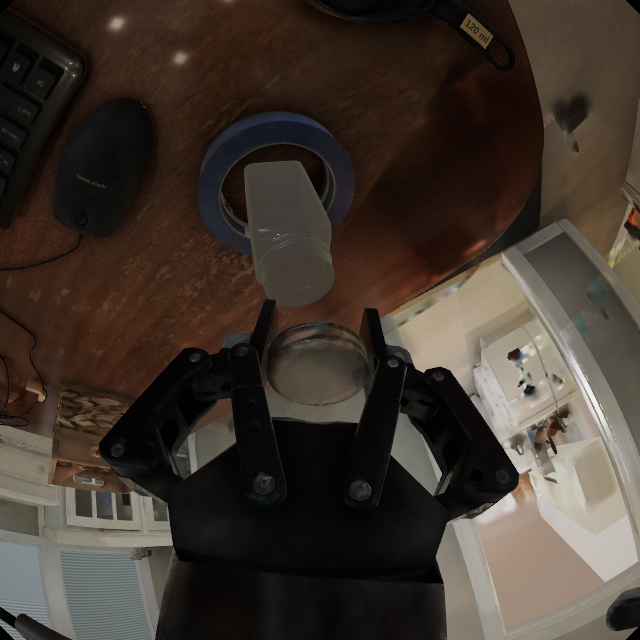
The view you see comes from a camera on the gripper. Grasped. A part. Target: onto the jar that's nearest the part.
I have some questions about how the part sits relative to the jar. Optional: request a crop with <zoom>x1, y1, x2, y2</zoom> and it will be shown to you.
<zoom>200, 210, 410, 420</zoom>
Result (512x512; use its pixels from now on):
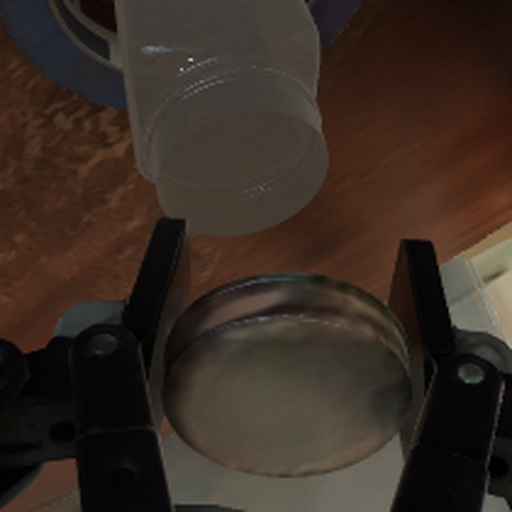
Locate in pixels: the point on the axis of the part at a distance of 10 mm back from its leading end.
[286, 405]
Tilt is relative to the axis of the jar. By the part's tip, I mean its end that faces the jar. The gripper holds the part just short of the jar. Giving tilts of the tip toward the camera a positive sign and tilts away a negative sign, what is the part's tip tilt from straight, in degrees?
-16°
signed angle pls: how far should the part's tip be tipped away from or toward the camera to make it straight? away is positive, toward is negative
-16°
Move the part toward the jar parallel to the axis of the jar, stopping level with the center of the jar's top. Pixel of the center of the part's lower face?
[244, 207]
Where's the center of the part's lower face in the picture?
[287, 364]
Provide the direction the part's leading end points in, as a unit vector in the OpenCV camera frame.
[0.00, -0.63, 0.77]
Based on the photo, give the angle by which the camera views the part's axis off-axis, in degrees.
47
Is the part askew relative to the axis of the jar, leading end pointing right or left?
Right
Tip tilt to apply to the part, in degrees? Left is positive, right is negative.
+11°
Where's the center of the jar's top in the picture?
[244, 178]
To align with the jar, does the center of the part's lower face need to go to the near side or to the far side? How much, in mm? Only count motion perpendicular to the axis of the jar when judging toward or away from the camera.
9 mm to the near side
